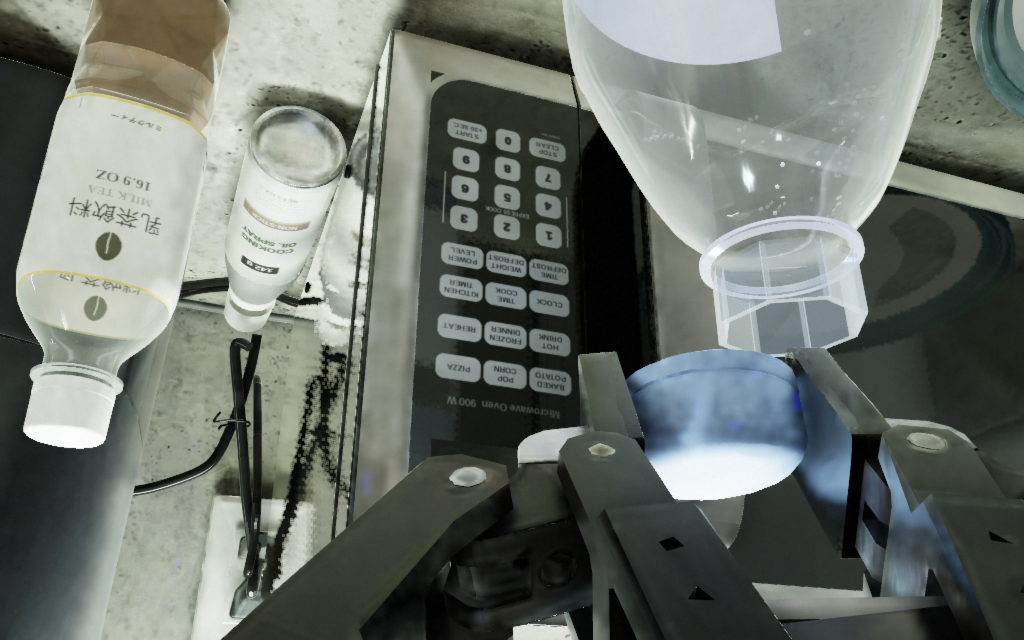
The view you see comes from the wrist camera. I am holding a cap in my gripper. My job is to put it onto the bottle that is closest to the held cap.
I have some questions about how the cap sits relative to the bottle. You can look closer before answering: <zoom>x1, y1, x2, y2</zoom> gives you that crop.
<zoom>434, 50, 1024, 640</zoom>
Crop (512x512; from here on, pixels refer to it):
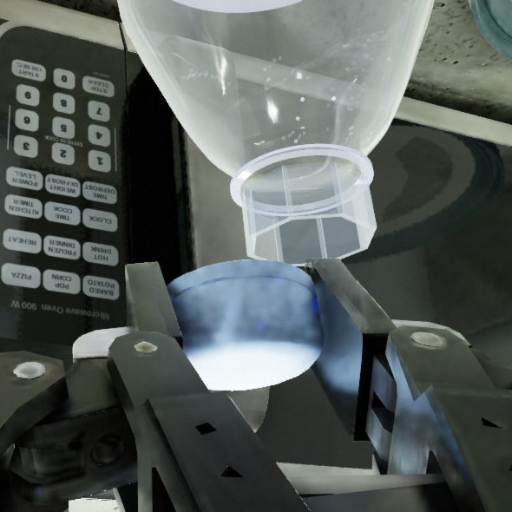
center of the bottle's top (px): (309, 242)
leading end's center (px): (233, 296)
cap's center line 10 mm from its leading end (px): (240, 340)
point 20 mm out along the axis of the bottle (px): (322, 333)
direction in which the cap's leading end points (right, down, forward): [-0.02, -0.85, 0.53]
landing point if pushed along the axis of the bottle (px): (229, 249)

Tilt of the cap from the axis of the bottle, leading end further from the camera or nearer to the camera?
further

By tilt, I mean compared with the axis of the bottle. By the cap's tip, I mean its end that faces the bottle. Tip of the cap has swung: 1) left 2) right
1

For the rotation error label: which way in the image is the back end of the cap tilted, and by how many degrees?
Right, 3.3°

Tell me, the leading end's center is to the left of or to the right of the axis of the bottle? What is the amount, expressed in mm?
left, 16.6 mm

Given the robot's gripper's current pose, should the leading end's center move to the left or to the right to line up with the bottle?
right
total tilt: 6.7 deg
